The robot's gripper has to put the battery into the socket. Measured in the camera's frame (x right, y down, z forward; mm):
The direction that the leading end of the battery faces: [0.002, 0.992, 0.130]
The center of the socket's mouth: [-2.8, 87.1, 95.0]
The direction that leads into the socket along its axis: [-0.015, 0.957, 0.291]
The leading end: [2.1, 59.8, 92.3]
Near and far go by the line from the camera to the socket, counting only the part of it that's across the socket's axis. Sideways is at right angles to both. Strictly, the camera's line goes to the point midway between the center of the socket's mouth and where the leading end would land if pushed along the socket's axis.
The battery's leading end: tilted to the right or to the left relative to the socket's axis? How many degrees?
right, 1°
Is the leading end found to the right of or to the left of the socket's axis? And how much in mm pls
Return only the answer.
right, 4.4 mm
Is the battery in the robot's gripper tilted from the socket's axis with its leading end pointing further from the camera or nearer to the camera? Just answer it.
nearer
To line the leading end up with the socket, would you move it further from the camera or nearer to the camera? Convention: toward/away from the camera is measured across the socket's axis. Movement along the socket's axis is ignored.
nearer
